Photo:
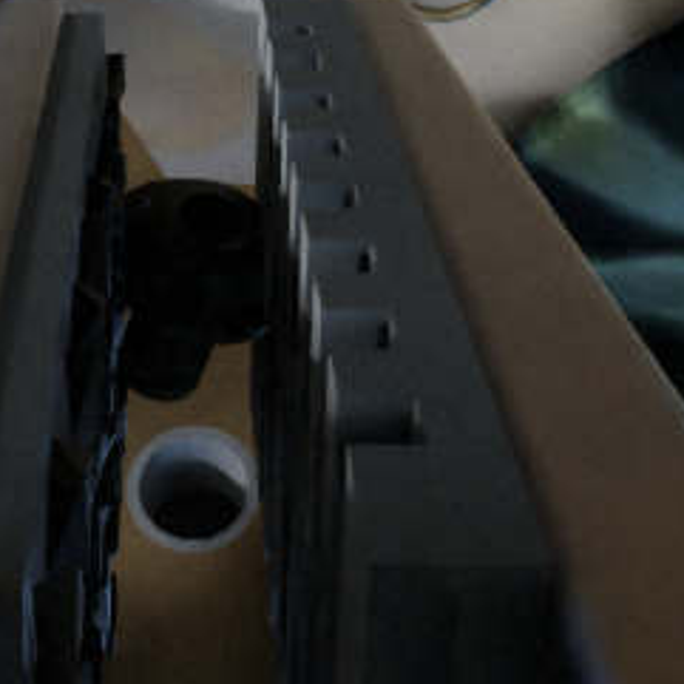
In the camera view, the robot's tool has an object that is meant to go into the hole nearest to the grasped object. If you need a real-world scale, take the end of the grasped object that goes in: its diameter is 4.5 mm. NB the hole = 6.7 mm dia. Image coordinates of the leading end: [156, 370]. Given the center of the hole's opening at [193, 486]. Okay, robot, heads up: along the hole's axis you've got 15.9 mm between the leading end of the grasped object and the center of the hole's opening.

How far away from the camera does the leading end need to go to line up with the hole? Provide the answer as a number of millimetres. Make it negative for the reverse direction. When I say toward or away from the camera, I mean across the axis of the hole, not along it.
+1.6
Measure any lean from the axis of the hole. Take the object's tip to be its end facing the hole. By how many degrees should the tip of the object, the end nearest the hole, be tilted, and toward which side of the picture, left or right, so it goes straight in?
18° to the right
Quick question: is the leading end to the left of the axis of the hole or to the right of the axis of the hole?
left
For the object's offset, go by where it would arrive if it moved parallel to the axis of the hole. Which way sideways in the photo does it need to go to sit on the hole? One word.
right
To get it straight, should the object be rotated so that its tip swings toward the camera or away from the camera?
Away from the camera
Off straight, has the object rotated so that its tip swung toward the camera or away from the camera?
Toward the camera
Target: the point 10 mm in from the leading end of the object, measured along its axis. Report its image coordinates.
[207, 240]
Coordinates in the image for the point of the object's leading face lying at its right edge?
[198, 373]
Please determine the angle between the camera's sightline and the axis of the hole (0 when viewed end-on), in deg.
28°
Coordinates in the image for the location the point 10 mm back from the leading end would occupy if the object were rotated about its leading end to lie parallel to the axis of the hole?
[142, 253]
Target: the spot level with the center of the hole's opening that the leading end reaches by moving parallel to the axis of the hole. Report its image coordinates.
[174, 514]
